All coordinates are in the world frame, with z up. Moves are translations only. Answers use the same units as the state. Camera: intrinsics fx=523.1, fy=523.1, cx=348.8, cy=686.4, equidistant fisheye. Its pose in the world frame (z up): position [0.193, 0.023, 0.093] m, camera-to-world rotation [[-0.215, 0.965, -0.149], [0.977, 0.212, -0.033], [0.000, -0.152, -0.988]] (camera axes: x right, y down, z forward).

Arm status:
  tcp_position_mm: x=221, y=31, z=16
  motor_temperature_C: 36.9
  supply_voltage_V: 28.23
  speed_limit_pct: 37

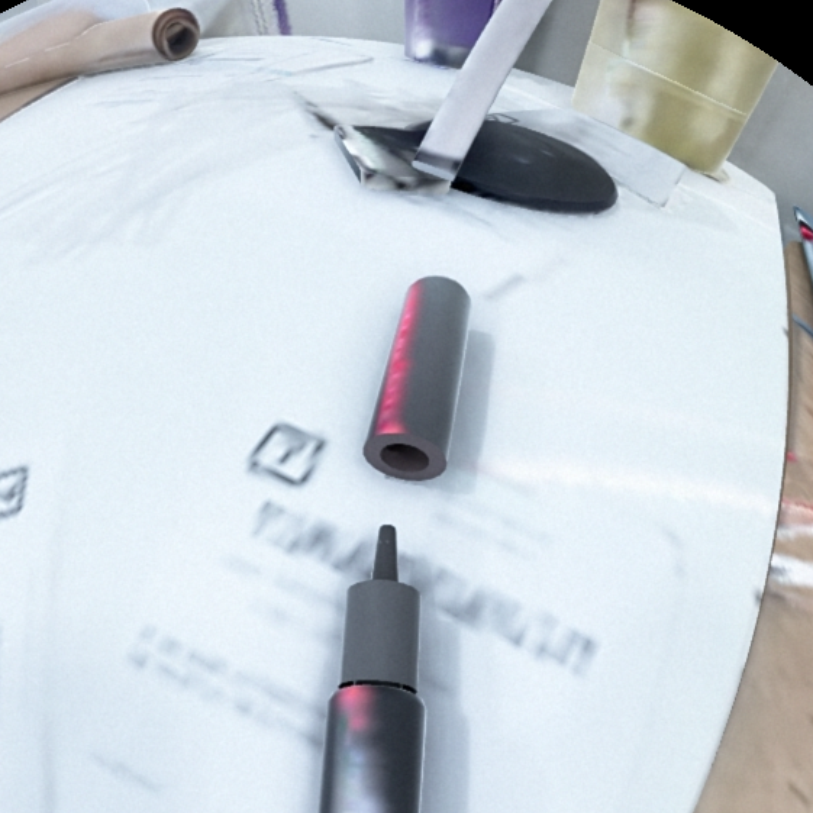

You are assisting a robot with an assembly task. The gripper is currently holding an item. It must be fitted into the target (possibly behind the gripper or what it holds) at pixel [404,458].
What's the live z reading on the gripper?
16
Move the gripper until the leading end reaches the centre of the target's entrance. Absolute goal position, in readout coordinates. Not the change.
x=205, y=31, z=14
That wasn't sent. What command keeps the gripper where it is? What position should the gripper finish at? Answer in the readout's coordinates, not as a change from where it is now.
x=221, y=31, z=16
